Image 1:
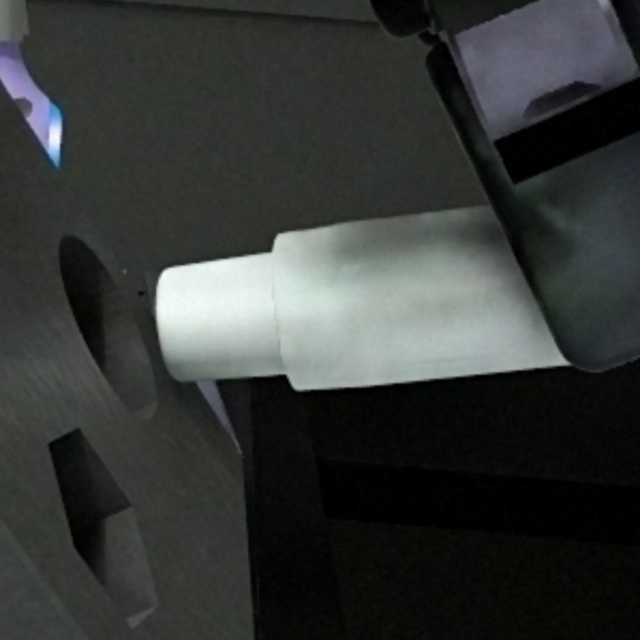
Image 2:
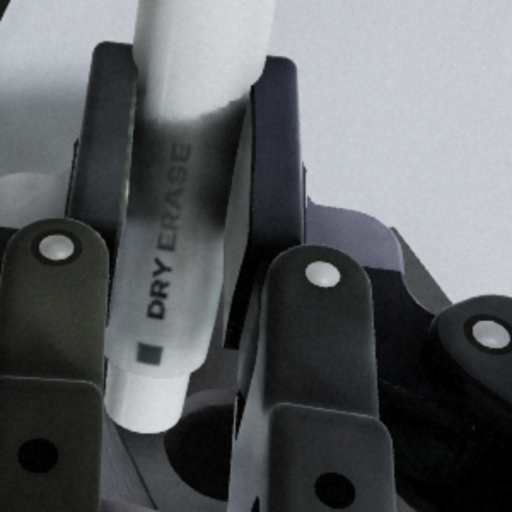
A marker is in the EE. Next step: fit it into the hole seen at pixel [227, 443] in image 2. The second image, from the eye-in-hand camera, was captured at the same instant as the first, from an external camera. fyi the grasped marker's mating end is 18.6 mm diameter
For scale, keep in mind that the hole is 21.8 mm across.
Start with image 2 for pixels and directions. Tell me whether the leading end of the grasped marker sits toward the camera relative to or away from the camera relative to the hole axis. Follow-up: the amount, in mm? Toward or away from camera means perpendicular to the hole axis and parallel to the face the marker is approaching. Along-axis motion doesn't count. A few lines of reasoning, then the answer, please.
Image 2: leading end at (142, 410), hole at (227, 443)
Image 1: leading end at (167, 325), hole at (108, 326)
Let g be the gap along the axis, d the offset away from image 2's camera, and s the offset to the right in image 2
s ≈ -15.3 mm
In image 2 it looks 0.5 mm out along the axis: 0.53 g + 0.85 d + 0.06 s = 0.5
In image 1 it looks 6.1 mm out along the axis: 0.96 g - 0.04 d - 0.26 s = 6.1
Solving: g = 2.2 mm, d = 0.3 mm
Answer: away, 0.3 mm
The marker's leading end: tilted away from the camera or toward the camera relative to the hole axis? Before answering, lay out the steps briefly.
If it were straight, the marker would be seen about 32° from end-on
It's seen about 50° from end-on
Its back end leans 50 - 32 = 18° away from the camera, so its leading end points toward the camera
Answer: toward
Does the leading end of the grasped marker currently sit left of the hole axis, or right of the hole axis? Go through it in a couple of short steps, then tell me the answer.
Leading end at (142, 410), hole at (227, 443)
Gap along the axis ≈ 2.2 mm
Pushed straight in, it lands at (141, 416)
Its miss has a component of 90.6 px left
Scale that way ≈ 5.92 px/mm
Offset = 90.6 / 5.92 = 15.3 mm
Answer: left
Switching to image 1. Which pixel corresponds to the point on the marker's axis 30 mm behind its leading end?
(428, 295)
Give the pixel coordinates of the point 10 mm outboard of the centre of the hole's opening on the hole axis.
(190, 288)
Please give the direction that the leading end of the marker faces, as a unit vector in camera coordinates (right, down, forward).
[-0.97, 0.12, 0.23]
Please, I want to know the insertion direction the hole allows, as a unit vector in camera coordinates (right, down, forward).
[-0.88, 0.41, 0.25]
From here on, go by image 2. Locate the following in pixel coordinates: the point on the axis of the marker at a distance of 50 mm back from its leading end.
(183, 150)
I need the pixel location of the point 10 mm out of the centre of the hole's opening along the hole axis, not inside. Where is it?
(237, 412)
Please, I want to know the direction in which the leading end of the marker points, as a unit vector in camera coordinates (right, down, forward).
[-0.09, 0.85, 0.51]
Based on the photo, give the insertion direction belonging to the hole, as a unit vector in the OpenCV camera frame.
[-0.06, 0.66, 0.75]
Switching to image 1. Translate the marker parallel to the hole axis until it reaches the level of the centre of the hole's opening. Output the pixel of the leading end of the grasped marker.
(150, 333)
